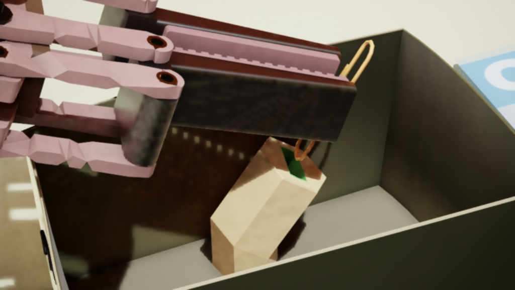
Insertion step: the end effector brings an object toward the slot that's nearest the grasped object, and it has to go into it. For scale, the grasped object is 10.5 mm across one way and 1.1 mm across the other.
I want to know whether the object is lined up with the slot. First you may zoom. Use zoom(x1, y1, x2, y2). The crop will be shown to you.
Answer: zoom(230, 120, 330, 220)
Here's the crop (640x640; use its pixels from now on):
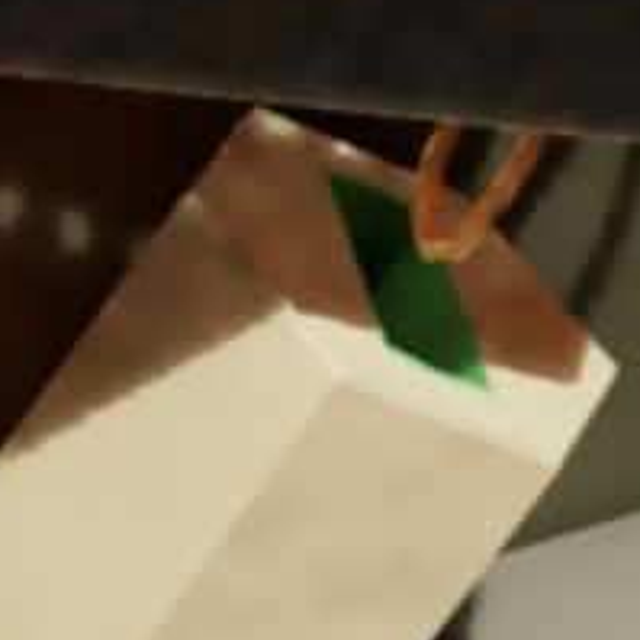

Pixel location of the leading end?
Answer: (420, 241)

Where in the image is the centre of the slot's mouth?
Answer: (407, 280)

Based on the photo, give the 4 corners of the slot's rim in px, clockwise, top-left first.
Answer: (326, 169), (425, 211), (490, 392), (389, 350)

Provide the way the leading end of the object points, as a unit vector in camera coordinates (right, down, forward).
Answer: [-0.48, 0.76, 0.44]

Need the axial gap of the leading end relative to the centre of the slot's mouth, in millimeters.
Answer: 4 mm

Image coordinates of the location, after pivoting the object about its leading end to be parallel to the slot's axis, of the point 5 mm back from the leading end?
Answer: (474, 167)

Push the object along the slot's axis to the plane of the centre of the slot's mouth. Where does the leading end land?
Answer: (381, 294)

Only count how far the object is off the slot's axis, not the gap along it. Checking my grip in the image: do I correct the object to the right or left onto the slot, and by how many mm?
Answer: Right, 1 mm

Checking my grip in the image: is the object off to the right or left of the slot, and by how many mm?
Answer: Left, 1 mm

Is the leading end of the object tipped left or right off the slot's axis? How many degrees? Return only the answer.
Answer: right, 2.6°

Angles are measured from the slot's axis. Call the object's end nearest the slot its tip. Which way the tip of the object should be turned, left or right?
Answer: It should be turned to the left.

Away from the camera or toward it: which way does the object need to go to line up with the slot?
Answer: away

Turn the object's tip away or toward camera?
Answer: toward
